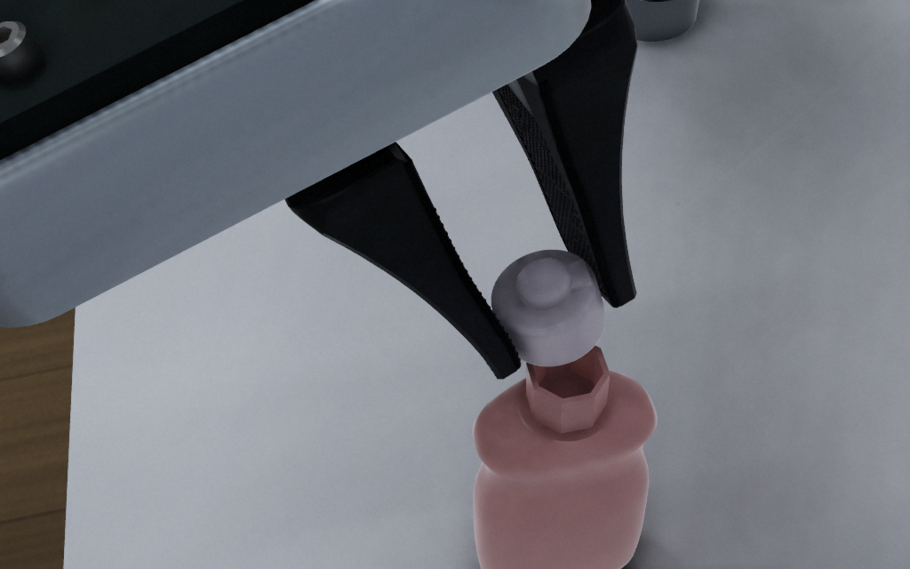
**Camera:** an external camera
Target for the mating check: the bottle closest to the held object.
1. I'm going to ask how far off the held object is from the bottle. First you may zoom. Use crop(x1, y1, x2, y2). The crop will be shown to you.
crop(430, 270, 670, 510)
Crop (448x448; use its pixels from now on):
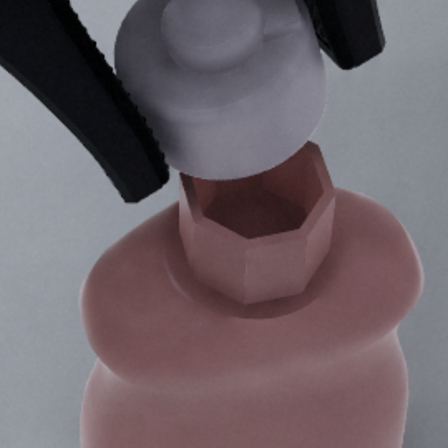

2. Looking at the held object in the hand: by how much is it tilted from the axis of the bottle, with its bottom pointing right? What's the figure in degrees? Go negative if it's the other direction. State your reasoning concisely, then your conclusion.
Bottom at [233, 102]
10 mm back along its center line: [217, 57]
If it were straight, that would be at [235, 54]
The difference has a component of 18.4 px left
At about 7.93 px/mm, that's 18.4 / 7.93 = 2.3 mm
Its back end leans asin(2.3 / 10) = 13° that way, so its bottom points right
Answer: 13

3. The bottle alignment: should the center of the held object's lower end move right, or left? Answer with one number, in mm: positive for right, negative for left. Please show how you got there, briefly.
Bottom at [233, 102], bottle at [256, 183]
Gap along the axis ≈ 4.9 mm
Pushed straight on, it lands at [232, 124]
Its miss has a component of 26.7 px left
Scale that way ≈ 7.67 px/mm
Offset = 26.7 / 7.67 = 3.5 mm
Answer: 3.5

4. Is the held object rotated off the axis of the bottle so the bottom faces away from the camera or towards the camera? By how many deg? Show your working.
Bottom at [233, 102]
10 mm back along its center line: [217, 57]
If it were straight, that would be at [235, 54]
The difference has a component of 2.0 px towards the camera
At about 6.2 px/mm, that's 2.0 / 6.2 = 0.3 mm
Its back end leans asin(0.3 / 10) = 2° that way, so its bottom points away from the camera
Answer: away, 2 deg

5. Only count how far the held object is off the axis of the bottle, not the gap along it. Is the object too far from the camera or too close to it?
Too far from the camera, by 9.4 mm.

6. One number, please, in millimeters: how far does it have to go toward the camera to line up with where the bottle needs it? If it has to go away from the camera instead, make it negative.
+9.4 mm

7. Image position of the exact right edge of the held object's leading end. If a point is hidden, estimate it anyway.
[330, 93]

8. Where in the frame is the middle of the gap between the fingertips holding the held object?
[234, 96]

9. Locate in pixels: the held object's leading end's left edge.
[139, 110]

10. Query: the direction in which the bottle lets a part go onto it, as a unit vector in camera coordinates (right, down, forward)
[0.06, 0.63, 0.77]

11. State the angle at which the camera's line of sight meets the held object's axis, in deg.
37 deg

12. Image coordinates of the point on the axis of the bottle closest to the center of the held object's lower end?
[258, 162]

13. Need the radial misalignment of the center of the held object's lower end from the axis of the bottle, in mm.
10.0 mm
